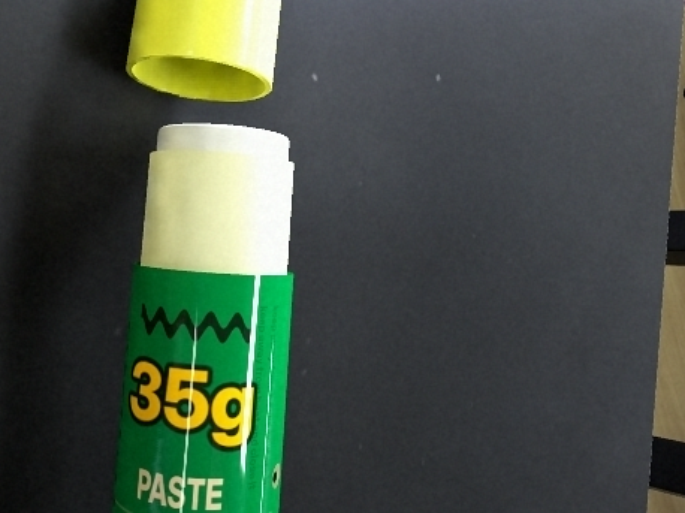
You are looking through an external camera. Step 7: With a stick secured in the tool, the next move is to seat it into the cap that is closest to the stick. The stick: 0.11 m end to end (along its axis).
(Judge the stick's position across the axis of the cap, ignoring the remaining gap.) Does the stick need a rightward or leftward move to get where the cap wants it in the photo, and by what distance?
Leftward, 6.2 mm
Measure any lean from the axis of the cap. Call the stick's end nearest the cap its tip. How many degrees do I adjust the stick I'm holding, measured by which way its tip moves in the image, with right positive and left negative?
3°
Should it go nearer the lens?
No
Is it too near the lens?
Yes
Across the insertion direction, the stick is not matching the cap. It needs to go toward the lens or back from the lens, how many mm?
Back from the lens, 10.3 mm.
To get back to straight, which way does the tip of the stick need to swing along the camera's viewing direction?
Away from the camera
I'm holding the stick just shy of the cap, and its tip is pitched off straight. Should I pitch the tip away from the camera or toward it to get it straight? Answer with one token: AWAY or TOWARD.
AWAY
